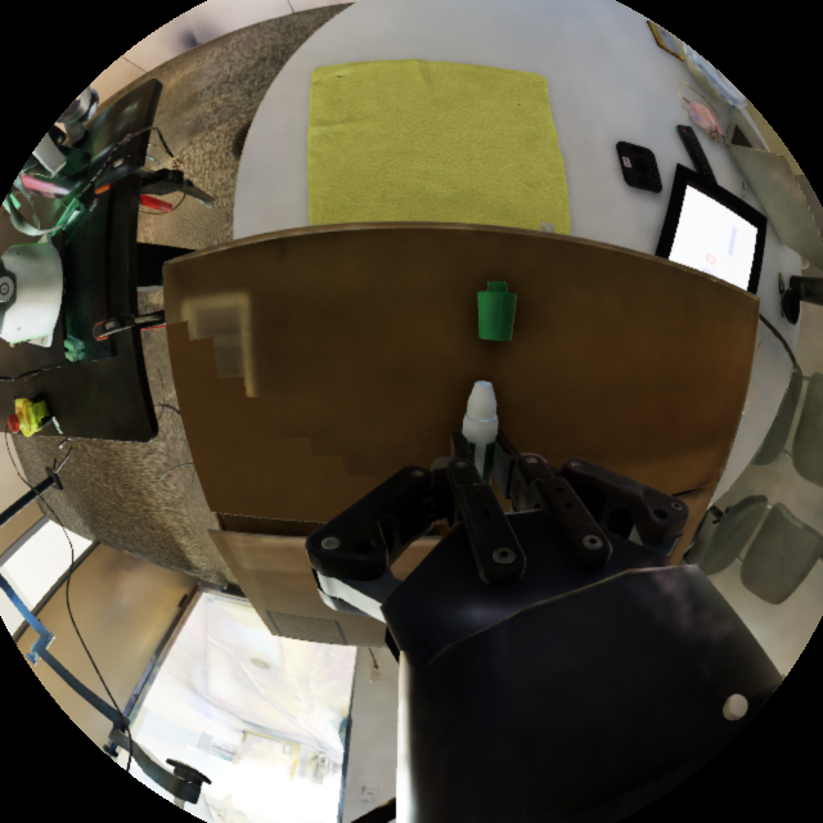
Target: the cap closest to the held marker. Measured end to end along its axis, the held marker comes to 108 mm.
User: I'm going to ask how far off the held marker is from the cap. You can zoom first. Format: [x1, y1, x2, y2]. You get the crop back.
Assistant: [380, 280, 570, 470]
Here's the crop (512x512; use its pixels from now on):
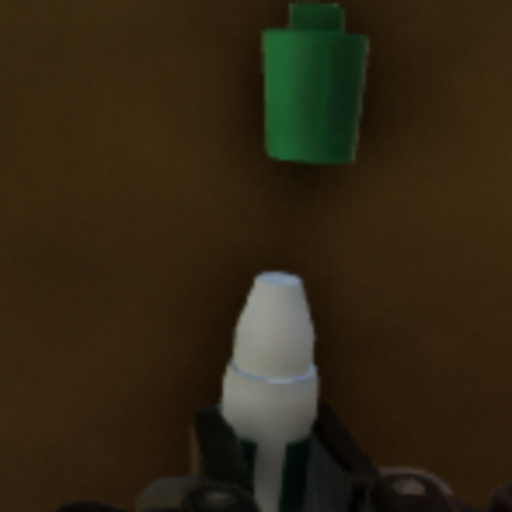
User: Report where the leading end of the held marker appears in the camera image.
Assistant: x=278, y=278
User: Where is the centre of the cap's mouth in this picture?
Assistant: x=310, y=157
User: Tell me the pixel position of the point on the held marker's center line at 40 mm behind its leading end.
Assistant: x=262, y=476
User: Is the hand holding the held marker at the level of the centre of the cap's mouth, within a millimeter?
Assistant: No
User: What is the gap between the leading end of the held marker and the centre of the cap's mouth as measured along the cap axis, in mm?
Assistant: 21.1 mm
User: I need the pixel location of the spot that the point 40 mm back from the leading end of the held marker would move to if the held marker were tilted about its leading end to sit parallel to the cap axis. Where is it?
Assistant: x=260, y=479
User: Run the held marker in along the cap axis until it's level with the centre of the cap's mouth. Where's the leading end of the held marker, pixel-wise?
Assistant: x=286, y=161
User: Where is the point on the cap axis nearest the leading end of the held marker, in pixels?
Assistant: x=302, y=268
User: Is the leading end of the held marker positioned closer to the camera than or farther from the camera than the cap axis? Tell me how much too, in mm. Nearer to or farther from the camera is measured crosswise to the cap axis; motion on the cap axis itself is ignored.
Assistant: Can't tell exactly from this view: probably between 22.0 mm closer and 4.0 mm farther. A closer look or another angle would help.
